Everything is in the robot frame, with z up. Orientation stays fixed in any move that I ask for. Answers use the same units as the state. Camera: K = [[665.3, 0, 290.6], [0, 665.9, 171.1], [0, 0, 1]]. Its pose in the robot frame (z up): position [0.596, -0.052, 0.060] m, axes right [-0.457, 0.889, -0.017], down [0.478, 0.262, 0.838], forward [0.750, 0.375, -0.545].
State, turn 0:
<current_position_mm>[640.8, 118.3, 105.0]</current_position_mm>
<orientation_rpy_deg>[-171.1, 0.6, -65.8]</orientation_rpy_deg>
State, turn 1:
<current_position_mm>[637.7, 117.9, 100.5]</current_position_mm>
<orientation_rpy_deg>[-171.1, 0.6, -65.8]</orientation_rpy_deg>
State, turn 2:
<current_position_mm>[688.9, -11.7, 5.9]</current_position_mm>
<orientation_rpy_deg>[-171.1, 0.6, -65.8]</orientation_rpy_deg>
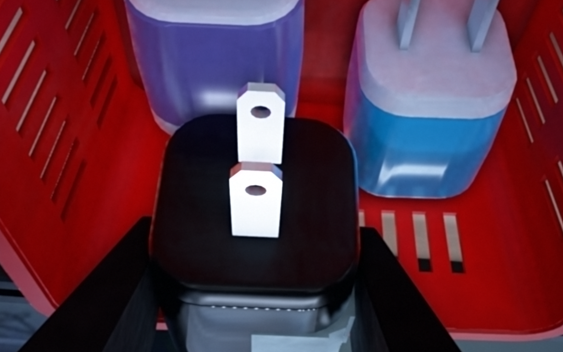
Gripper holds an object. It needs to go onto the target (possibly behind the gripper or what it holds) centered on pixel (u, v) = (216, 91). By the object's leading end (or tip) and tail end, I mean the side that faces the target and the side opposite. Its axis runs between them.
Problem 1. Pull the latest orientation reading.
[-171.1, 0.6, -65.8]
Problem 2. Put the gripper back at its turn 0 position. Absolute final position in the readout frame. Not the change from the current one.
[640.8, 118.3, 105.0]
